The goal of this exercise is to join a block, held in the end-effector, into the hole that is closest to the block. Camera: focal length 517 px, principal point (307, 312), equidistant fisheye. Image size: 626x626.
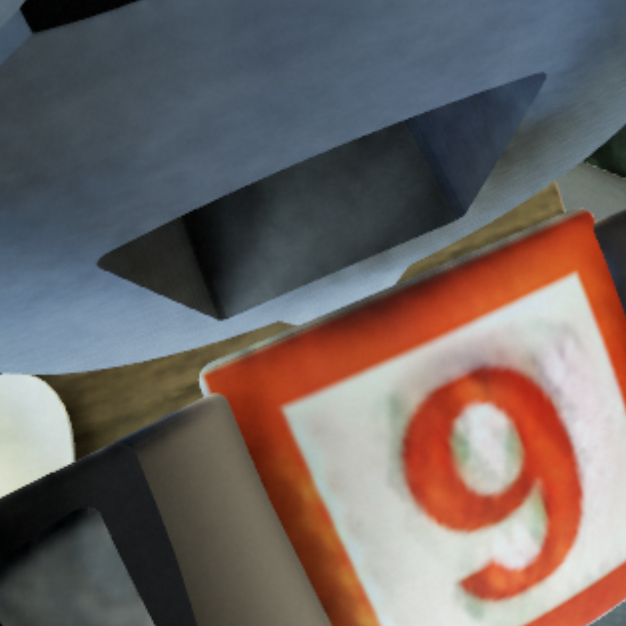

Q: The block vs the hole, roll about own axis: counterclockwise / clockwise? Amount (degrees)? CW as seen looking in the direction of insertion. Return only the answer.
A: 8° clockwise
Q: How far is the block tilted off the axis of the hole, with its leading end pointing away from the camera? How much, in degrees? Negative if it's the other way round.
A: -6
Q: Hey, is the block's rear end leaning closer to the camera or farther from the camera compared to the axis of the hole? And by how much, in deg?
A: 6° farther
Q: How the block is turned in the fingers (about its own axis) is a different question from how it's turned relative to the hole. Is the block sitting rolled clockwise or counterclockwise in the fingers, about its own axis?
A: Clockwise
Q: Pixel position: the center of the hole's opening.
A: (337, 229)
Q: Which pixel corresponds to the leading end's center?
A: (370, 302)
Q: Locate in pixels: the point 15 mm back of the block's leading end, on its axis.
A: (433, 453)
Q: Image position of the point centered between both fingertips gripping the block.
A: (438, 416)
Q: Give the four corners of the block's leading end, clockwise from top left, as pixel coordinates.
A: (188, 370), (593, 199), (453, 270), (231, 365)
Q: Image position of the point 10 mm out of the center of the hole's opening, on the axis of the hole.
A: (381, 328)
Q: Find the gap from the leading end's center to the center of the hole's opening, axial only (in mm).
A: 7.5
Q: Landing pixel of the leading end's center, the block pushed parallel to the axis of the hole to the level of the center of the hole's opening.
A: (337, 228)
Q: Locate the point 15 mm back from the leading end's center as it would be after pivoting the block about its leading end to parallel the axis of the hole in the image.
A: (436, 456)
